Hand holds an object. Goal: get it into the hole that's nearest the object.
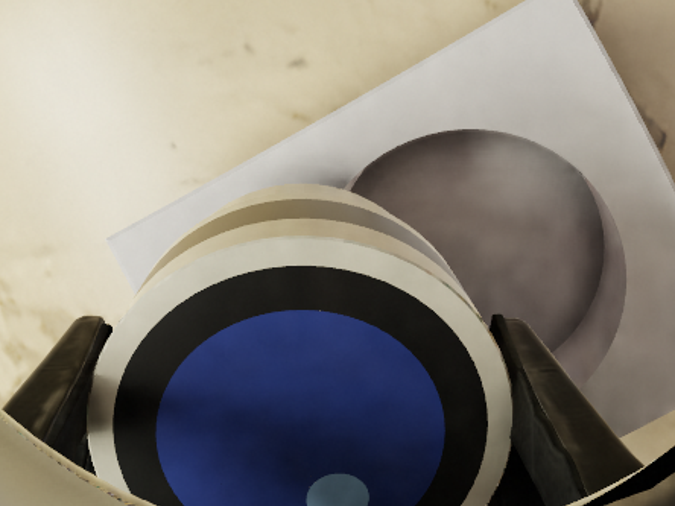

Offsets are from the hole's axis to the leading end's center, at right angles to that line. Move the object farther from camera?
No
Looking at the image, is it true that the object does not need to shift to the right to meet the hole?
No
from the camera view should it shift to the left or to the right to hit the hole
to the right
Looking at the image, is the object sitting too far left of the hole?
Yes
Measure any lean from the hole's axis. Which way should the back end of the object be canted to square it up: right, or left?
It should be canted left.
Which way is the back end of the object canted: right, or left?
It's canted right.
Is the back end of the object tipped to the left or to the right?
right
